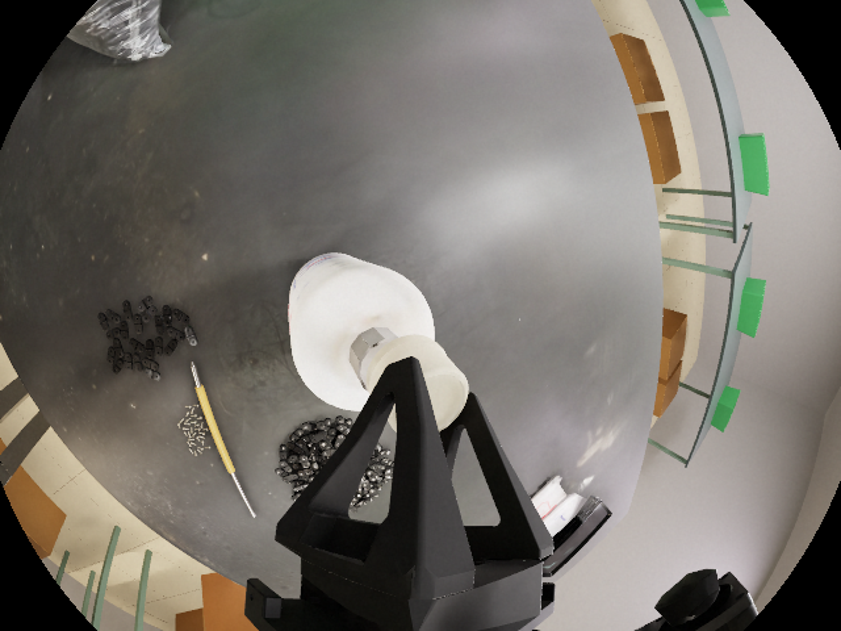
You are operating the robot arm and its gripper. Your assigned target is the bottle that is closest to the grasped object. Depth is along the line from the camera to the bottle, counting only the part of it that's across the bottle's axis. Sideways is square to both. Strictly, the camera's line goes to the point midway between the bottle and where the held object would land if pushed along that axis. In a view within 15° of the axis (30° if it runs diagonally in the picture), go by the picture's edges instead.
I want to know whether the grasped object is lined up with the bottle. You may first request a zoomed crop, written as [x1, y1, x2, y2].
[320, 280, 490, 450]
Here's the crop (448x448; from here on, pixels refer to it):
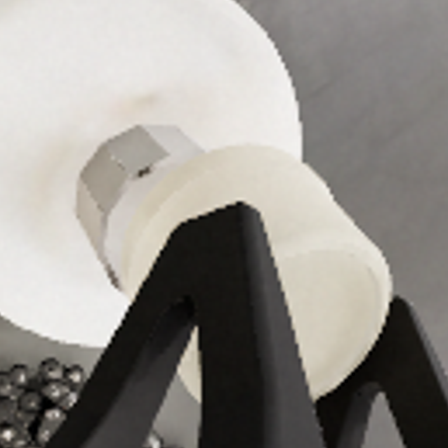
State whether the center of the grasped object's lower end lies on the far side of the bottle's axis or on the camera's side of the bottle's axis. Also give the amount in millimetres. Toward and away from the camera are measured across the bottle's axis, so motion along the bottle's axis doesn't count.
1.9 mm to the camera's side
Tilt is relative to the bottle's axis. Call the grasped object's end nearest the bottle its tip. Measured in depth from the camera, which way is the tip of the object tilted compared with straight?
Toward the camera
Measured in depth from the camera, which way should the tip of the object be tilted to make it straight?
Away from the camera
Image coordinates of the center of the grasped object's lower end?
[226, 245]
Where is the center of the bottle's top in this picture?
[178, 234]
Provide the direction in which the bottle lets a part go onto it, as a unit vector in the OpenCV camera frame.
[-0.41, -0.25, 0.88]
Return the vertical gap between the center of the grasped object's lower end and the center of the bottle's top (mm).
16.6
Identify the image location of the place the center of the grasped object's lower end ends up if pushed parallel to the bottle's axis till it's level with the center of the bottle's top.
[194, 209]
